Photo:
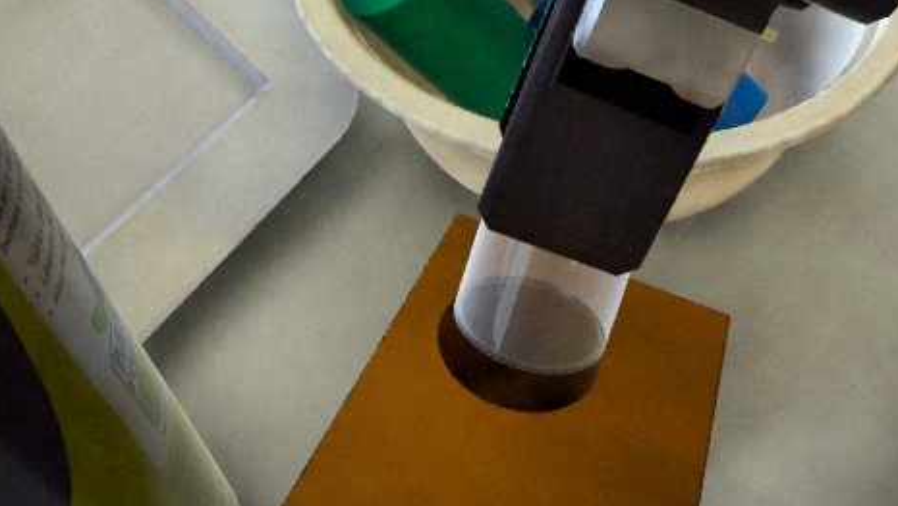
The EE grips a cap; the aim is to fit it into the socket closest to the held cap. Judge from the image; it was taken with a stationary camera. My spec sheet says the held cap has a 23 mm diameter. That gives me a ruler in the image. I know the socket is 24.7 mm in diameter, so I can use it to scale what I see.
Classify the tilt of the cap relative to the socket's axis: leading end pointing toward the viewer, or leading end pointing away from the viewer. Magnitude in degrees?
11° toward

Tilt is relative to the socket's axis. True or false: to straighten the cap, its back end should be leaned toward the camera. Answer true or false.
true

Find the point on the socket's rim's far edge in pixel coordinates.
(540, 288)

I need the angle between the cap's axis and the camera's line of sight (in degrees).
56

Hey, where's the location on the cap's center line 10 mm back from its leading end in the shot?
(549, 266)

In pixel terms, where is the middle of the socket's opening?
(521, 343)

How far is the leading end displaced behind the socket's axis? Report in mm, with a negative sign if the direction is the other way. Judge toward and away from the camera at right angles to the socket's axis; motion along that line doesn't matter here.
+2.4

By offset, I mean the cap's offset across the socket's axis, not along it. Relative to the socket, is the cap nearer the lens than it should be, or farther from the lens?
Farther

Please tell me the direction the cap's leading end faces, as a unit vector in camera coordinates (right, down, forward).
[-0.29, 0.85, 0.43]

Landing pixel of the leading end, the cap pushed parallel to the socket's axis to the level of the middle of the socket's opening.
(527, 332)

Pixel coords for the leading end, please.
(530, 322)

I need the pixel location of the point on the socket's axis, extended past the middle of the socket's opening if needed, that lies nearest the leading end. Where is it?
(524, 332)

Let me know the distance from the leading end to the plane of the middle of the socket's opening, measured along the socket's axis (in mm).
2.3

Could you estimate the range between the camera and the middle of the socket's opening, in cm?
14.1 cm

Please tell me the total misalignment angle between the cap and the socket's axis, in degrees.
11
